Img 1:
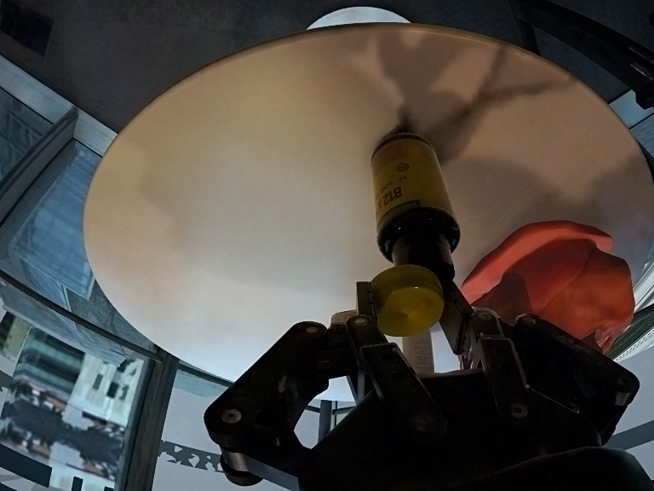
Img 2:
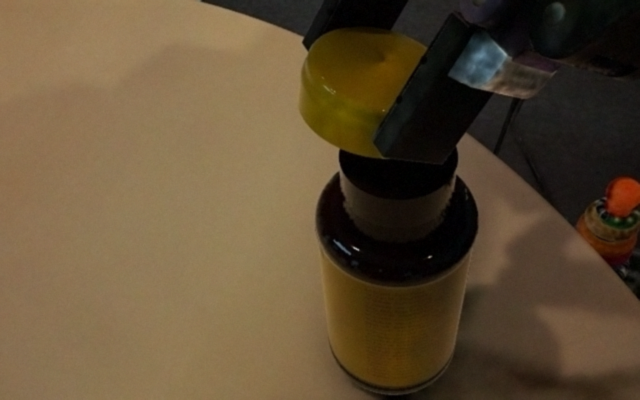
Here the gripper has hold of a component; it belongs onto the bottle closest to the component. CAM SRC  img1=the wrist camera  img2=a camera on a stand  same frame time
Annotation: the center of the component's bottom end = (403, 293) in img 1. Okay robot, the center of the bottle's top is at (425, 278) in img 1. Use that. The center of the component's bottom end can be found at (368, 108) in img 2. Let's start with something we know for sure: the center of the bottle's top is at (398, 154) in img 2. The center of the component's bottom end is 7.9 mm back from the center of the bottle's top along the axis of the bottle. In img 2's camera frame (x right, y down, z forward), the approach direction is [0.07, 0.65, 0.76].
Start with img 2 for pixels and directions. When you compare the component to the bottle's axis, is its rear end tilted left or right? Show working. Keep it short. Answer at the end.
Leading end at (368, 108)
10 mm back along its center line: (377, 79)
If it were straight, that would be at (368, 80)
The difference has a component of 8.9 px right
At about 3.77 px/mm, that's 8.9 / 3.77 = 2.4 mm
Its rear end leans asin(2.4 / 10) = 14° that way, so its leading end points left
=> right
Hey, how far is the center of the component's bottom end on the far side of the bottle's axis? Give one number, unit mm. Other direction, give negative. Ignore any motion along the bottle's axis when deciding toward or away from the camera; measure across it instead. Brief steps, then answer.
Img 2: leading end at (368, 108), bottle at (398, 154)
Img 1: leading end at (403, 293), bottle at (425, 278)
Let g be the gap along the axis, d the offset away from img 2's camera, and s the offset to the right in img 2
s ≈ -8.2 mm
In img 2 it looks 12.4 mm out along the axis: 0.7 g + 0.72 d + 0.02 s = 12.4
In img 1 it looks 6.2 mm out along the axis: 0.84 g - 0.37 d - 0.39 s = 6.2
Solving: g = 7.9 mm, d = 9.8 mm
=> 9.8
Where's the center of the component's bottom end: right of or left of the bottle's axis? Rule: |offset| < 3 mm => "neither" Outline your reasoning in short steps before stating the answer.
Leading end at (368, 108), bottle at (398, 154)
Gap along the axis ≈ 7.9 mm
Pushed straight on, it lands at (368, 129)
Its miss has a component of 29.2 px left
Scale that way ≈ 3.57 px/mm
Offset = 29.2 / 3.57 = 8.2 mm
=> left
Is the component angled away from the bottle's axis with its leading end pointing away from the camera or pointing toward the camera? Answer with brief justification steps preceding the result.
If it were straight, the component would be seen about 48° from end-on
It's seen about 53° from end-on
Its rear end leans 53 - 48 = 5° away from the camera, so its leading end points toward the camera
=> toward
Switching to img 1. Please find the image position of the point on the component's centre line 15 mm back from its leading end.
(407, 315)
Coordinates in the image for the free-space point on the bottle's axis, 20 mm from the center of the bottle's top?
(429, 311)
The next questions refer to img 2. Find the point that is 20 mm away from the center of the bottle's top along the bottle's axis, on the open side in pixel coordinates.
(399, 98)
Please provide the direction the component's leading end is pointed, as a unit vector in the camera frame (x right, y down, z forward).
[-0.17, 0.68, 0.71]
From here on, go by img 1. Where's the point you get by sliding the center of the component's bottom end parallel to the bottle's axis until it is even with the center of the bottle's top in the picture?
(402, 280)
